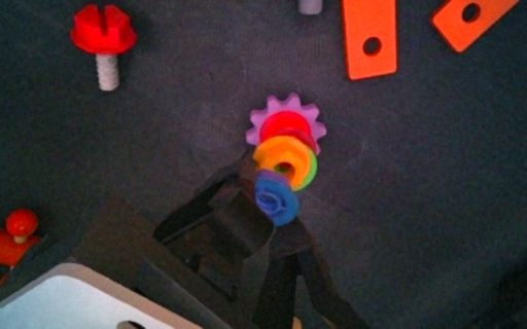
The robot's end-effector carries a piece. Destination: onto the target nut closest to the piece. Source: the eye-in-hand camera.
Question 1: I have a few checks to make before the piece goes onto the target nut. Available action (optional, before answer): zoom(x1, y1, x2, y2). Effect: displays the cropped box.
zoom(180, 90, 330, 240)
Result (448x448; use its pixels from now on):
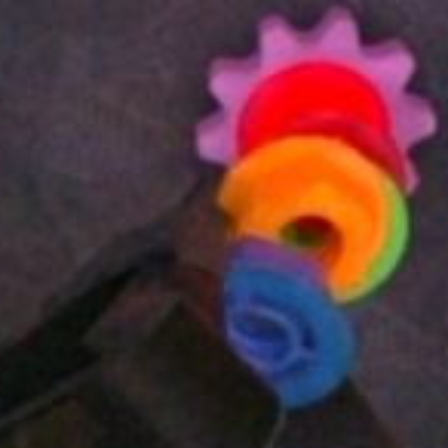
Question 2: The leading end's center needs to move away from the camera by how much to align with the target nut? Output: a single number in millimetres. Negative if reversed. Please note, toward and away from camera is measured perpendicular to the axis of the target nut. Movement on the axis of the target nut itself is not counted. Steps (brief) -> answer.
Leading end at [265, 292], target nut at [308, 247]
Gap along the axis ≈ 9.4 mm
Pushed straight on, it lands at [261, 266]
Its miss has a component of 9.0 px away from the camera
Scale that way ≈ 4.7 px/mm
Offset = 9.0 / 4.7 = 1.9 mm
Final answer: -1.9
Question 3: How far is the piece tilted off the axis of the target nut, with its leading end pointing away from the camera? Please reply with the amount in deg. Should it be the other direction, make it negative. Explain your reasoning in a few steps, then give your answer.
Leading end at [265, 292]
10 mm back along its center line: [255, 331]
If it were straight, that would be at [269, 322]
The difference has a component of 7.4 px away from the camera
At about 4.93 px/mm, that's 7.4 / 4.93 = 1.5 mm
Its back end leans asin(1.5 / 10) = 9° that way, so its leading end points toward the camera
Final answer: -9
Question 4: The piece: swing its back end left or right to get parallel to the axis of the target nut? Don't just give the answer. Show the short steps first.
Leading end at [265, 292]
10 mm back along its center line: [255, 331]
If it were straight, that would be at [269, 322]
The difference has a component of 15.9 px left
At about 5.81 px/mm, that's 15.9 / 5.81 = 2.7 mm
Its back end leans asin(2.7 / 10) = 16° that way, so its leading end points right
Final answer: right
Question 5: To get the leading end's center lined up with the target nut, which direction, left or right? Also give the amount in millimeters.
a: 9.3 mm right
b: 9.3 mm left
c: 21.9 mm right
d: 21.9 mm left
a
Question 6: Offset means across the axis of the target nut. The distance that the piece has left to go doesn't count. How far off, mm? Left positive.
9.3 mm
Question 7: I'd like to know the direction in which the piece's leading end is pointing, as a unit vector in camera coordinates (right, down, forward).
[0.18, -0.62, 0.76]
